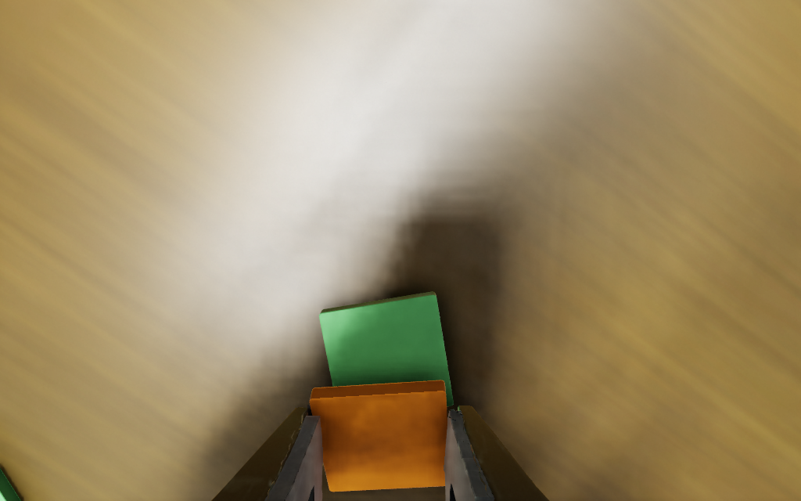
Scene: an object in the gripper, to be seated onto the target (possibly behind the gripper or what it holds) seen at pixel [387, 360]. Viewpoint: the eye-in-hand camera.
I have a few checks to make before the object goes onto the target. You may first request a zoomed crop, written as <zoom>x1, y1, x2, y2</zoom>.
<zoom>240, 111, 630, 501</zoom>
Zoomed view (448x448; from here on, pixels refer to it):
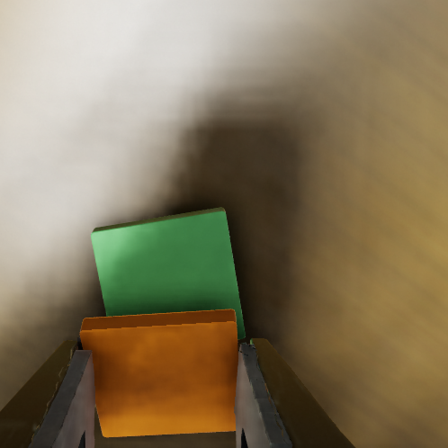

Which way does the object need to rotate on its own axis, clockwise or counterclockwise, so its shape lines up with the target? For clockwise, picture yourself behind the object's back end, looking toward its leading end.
Counterclockwise

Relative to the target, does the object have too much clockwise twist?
Yes.

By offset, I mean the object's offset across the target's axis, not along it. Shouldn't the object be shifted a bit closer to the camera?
Yes

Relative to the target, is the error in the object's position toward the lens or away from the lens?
Away from the lens

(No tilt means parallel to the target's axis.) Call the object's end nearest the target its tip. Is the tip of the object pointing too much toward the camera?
Yes

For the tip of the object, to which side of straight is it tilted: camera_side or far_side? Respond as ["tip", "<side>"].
["tip", "camera_side"]

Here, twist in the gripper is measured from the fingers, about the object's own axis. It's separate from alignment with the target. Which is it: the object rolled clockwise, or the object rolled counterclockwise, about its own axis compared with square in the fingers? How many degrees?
Counterclockwise, 6 degrees
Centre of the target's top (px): (169,286)
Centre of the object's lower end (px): (166,368)
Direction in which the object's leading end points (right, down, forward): [0.01, -0.45, 0.89]
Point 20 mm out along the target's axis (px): (164,336)
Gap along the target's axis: 0.0090 m
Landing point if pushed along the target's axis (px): (167,343)
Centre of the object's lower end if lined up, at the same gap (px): (167,306)
